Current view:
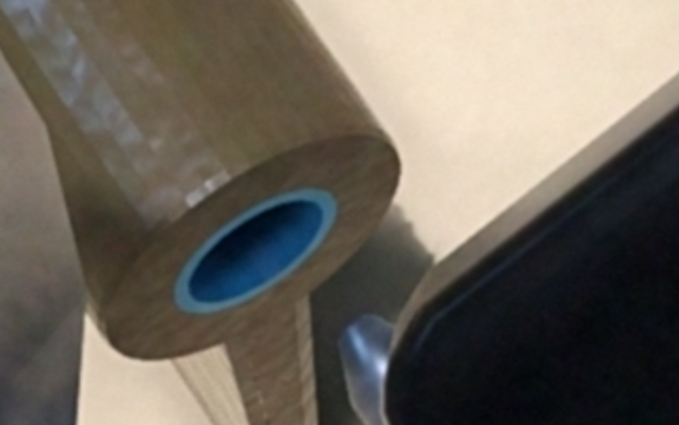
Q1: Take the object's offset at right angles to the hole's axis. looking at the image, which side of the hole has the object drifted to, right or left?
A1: right

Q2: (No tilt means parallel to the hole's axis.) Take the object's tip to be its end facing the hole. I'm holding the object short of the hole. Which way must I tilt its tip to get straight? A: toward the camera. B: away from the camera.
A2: B

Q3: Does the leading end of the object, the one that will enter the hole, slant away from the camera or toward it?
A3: toward

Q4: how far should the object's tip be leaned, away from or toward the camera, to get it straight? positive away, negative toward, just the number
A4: +4°

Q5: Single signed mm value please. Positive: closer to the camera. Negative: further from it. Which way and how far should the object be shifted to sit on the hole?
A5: 3.7
